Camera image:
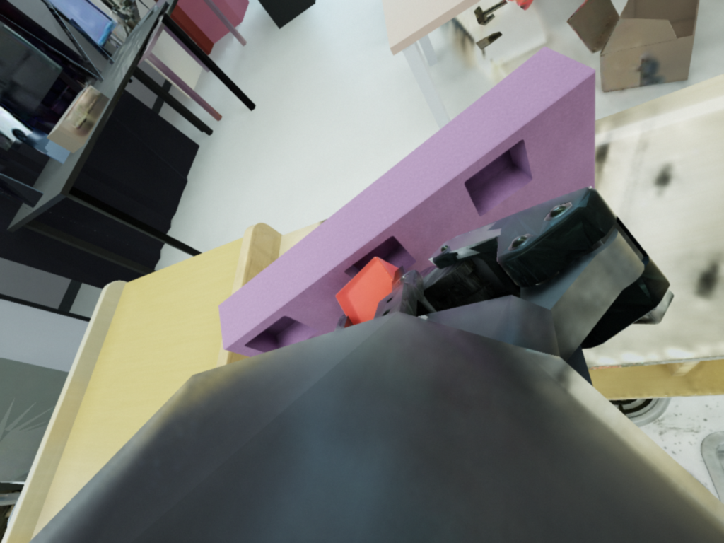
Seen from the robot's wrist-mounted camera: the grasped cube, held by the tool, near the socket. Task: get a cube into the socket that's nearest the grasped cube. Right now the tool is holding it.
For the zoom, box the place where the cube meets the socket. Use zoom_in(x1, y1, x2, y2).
zoom_in(270, 190, 460, 380)
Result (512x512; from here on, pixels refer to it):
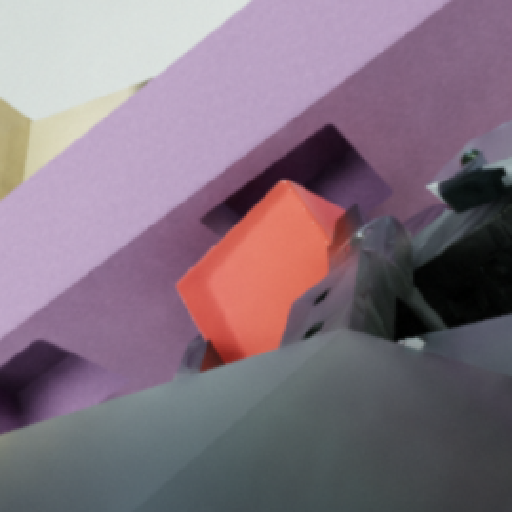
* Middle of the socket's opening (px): (300, 206)
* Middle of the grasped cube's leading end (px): (269, 249)
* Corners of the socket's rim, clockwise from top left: (197, 220), (330, 121), (395, 193), (275, 277)
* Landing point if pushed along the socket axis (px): (253, 215)
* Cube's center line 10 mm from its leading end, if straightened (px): (289, 288)
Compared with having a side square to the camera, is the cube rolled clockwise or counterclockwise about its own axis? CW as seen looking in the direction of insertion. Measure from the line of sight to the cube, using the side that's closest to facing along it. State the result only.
Counterclockwise
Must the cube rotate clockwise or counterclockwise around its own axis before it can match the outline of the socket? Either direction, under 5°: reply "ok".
Clockwise
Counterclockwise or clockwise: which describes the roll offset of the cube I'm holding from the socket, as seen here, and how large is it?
Counterclockwise, 8°.
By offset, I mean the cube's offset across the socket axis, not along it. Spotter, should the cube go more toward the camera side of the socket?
No
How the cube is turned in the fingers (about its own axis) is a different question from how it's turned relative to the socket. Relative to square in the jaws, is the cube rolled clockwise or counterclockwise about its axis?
Counterclockwise
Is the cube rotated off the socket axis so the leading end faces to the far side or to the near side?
Near side
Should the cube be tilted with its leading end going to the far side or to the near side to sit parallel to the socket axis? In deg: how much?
Far side, 4°
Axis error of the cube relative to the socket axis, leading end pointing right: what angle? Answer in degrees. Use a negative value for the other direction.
-6
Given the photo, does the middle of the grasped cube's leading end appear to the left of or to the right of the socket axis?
Left
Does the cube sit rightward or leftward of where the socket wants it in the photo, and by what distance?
Leftward, 9.3 mm
